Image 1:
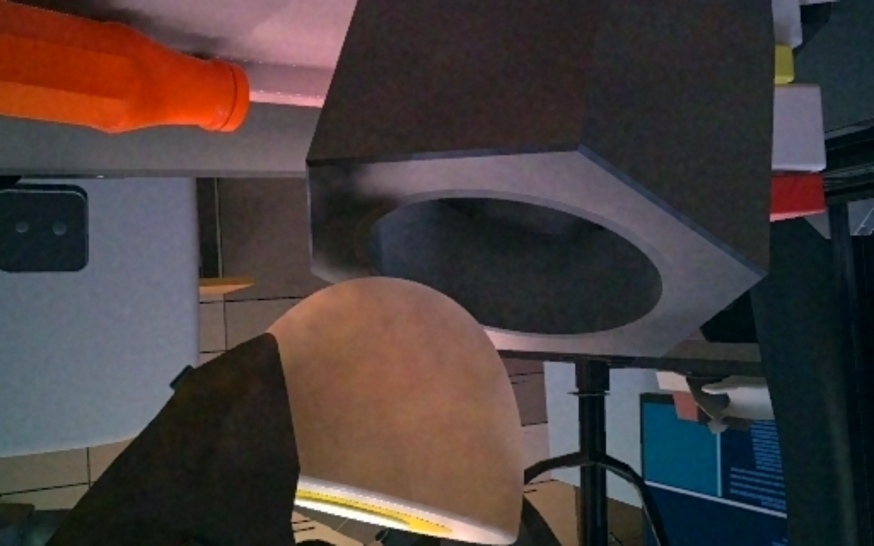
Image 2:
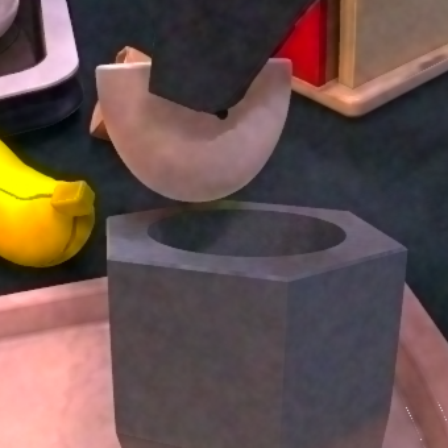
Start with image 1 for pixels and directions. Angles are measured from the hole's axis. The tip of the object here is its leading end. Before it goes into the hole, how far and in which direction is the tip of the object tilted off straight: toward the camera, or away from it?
3° toward the camera

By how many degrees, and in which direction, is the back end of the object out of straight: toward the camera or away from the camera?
3°, away from the camera

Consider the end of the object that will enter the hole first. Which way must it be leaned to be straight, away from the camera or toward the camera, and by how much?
Away from the camera, 3°

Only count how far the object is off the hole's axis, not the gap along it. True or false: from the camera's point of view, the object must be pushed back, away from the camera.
False

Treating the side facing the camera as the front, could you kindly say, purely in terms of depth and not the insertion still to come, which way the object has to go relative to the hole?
Toward the front

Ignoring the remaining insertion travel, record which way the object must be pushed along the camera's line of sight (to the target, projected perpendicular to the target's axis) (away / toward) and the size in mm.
Toward, 1.4 mm

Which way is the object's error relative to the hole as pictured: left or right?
Left

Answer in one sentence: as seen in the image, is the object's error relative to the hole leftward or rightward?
Its error is leftward.
